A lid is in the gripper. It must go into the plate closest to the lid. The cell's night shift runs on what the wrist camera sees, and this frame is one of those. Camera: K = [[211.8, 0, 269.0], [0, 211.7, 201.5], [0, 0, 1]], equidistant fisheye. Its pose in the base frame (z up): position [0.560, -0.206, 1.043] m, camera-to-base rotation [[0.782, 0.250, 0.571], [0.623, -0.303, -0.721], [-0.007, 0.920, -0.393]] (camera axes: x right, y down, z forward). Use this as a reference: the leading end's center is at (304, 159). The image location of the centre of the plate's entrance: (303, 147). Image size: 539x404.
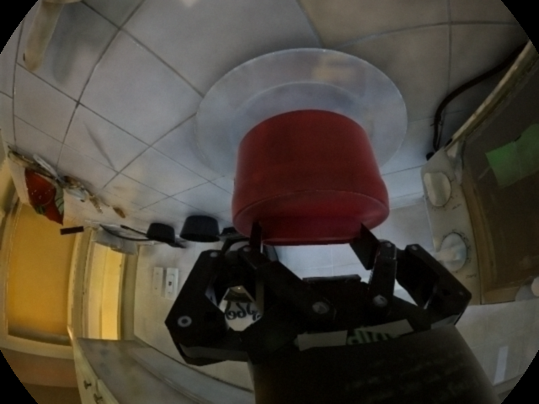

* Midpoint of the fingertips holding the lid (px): (306, 229)
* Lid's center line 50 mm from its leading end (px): (309, 212)
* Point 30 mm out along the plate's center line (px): (305, 173)
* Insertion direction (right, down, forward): [0.01, -0.92, 0.39]
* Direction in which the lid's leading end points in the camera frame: [0.00, -0.91, 0.41]
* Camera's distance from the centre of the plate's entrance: 21.2 cm
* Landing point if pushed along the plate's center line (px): (302, 139)

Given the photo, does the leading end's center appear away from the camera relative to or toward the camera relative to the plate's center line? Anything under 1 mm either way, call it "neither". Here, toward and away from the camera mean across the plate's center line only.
Toward

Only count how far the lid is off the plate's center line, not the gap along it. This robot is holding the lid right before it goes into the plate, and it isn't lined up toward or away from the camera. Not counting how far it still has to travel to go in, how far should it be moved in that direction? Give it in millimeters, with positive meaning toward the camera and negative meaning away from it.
-12 mm

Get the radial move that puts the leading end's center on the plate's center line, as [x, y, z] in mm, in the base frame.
[9.3, -7.7, 0.0]

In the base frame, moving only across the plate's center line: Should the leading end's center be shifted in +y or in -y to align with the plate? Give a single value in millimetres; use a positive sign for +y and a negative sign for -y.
-8

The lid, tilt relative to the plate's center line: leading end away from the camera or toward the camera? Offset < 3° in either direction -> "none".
none

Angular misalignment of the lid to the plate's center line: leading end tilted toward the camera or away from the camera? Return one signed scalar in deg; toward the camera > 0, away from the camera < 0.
-1

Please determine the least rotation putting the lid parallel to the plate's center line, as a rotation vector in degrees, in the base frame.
[1, 1, 0]

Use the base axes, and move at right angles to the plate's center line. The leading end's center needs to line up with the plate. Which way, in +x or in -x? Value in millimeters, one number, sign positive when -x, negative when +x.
-9
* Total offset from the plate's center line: 12 mm
